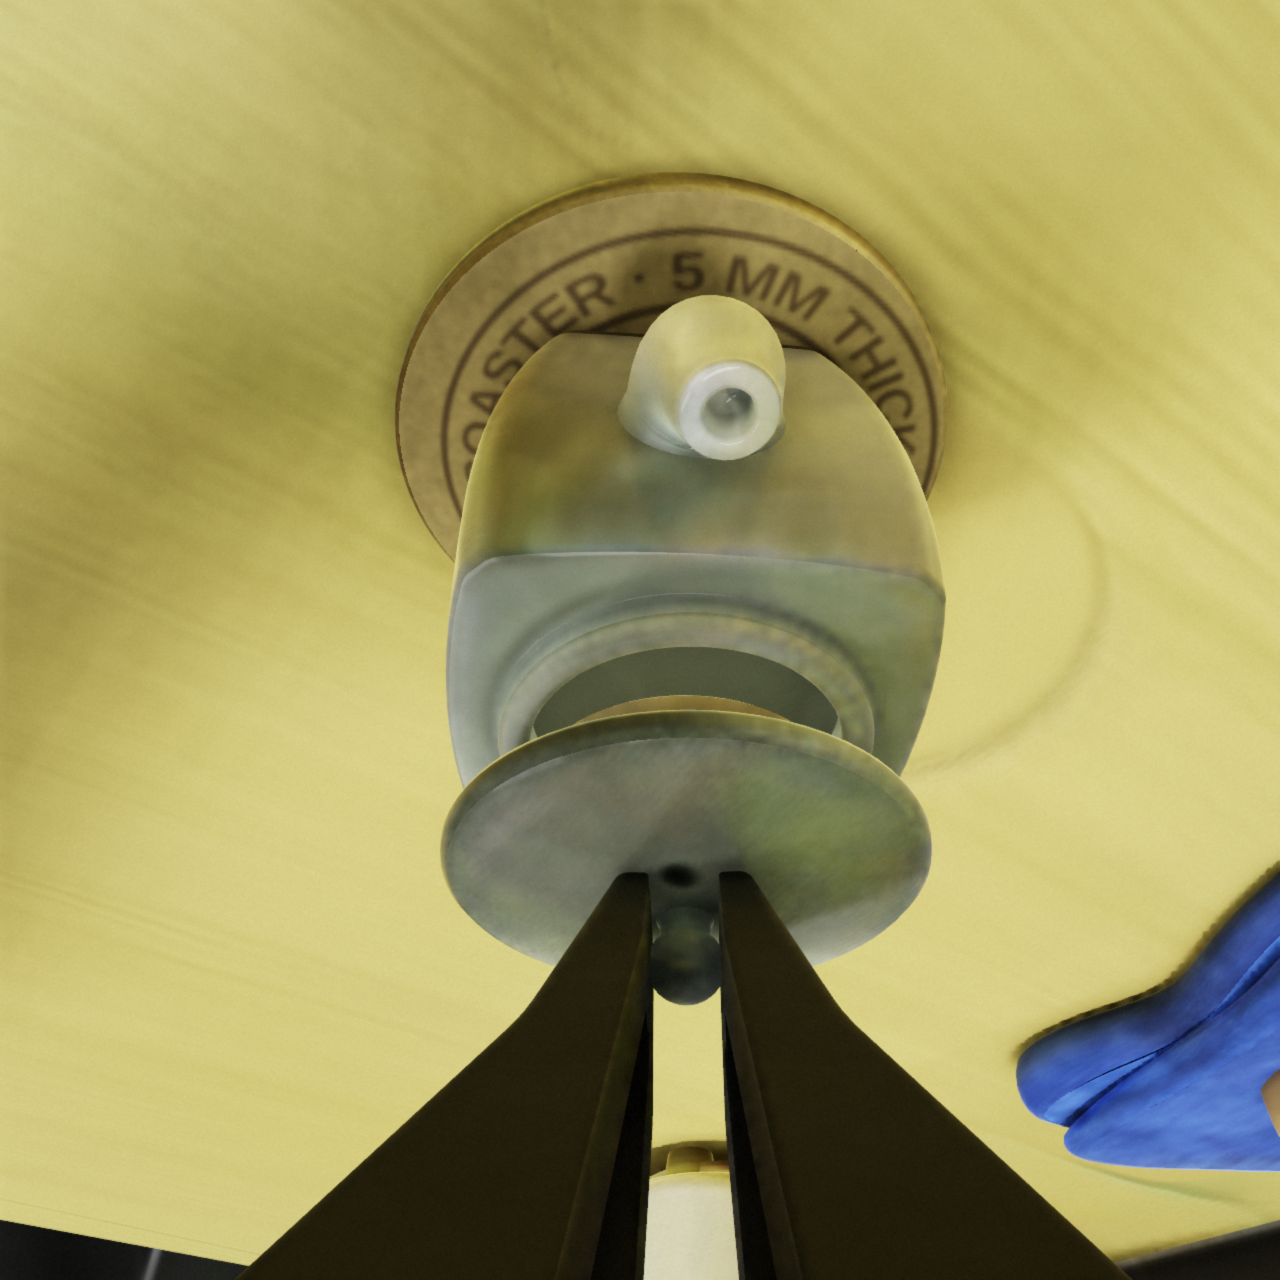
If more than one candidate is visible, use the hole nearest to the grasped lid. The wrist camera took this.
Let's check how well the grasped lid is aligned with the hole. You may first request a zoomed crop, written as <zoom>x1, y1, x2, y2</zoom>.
<zoom>460, 520, 1050, 1110</zoom>
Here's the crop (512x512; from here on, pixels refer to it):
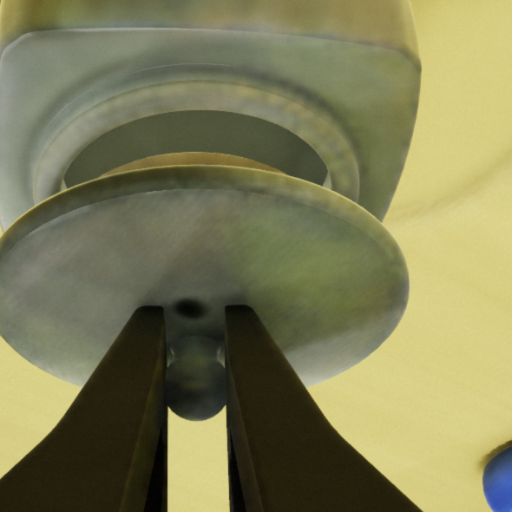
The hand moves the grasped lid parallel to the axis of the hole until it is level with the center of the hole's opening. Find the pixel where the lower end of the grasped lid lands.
(192, 195)
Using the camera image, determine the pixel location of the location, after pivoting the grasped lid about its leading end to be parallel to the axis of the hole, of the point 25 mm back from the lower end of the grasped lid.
(197, 400)
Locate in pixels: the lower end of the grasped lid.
(193, 233)
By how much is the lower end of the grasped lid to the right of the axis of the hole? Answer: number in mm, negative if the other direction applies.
-0.6
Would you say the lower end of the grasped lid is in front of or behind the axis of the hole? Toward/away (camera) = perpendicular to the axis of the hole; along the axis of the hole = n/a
in front
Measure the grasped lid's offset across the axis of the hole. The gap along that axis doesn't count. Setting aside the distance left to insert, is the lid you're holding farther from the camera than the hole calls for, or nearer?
Nearer
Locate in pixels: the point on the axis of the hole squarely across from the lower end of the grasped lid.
(197, 246)
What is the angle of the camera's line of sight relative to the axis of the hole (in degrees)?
52 deg
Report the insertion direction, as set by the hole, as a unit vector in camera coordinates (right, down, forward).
[0.01, -0.71, 0.70]
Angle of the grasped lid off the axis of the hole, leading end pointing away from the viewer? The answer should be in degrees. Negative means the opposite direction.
-2
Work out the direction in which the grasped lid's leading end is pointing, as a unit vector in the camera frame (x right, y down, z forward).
[0.01, -0.73, 0.68]
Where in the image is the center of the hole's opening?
(196, 209)
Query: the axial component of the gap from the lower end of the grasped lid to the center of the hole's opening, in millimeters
6.7 mm
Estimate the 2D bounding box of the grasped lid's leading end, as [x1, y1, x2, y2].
[62, 148, 324, 301]
